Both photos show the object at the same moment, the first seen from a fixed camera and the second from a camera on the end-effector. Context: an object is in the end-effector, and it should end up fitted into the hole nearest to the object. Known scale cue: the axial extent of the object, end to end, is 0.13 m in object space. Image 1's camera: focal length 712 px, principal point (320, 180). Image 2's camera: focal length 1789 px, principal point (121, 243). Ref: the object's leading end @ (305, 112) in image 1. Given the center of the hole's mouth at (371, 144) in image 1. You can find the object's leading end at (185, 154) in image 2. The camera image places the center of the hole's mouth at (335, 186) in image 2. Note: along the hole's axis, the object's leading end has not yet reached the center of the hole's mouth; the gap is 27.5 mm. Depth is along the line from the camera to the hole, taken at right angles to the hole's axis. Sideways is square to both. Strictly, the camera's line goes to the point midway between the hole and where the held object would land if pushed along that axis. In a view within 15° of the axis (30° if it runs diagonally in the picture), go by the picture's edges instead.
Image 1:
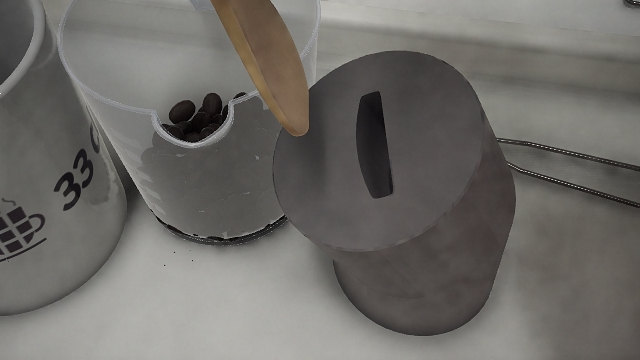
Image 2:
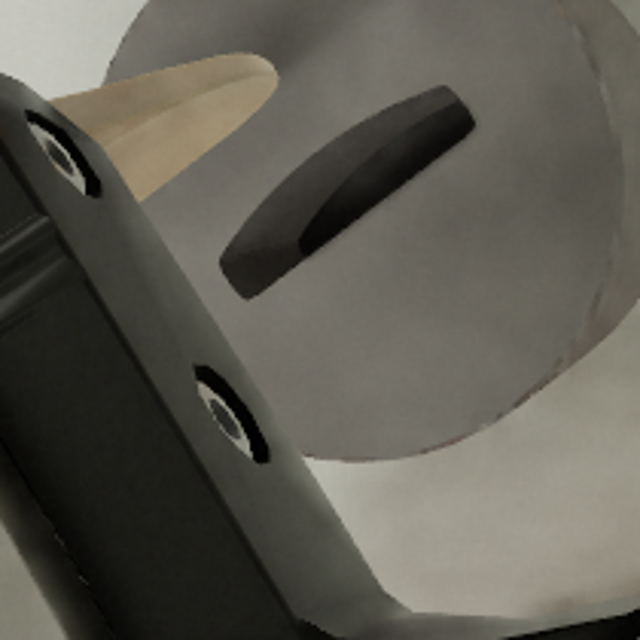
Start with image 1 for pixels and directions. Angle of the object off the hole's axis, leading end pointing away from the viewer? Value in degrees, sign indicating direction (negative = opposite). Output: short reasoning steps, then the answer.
Leading end at (305, 112)
30 mm back along its center line: (254, 32)
If it were straight, that would be at (248, 46)
The difference has a component of 7.5 px away from the viewer
At about 3.08 px/mm, that's 7.5 / 3.08 = 2.4 mm
Its tail end leans asin(2.4 / 30) = 5° that way, so its leading end points toward the viewer
Final answer: -5
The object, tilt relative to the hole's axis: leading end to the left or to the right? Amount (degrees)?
left, 5 deg
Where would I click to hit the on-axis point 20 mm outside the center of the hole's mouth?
(345, 109)
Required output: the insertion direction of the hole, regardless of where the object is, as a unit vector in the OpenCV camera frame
[0.41, 0.42, 0.81]
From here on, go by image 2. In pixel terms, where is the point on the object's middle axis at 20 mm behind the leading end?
(127, 155)
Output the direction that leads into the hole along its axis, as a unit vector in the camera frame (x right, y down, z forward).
[0.42, -0.08, 0.91]
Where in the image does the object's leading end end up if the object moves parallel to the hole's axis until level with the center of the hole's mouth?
(276, 145)
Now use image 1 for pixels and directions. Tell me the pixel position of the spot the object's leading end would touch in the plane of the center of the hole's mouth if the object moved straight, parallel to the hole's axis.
(346, 160)
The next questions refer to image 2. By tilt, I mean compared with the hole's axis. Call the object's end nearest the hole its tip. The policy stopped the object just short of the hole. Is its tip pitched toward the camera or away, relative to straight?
Its tip is pitched away from the camera.
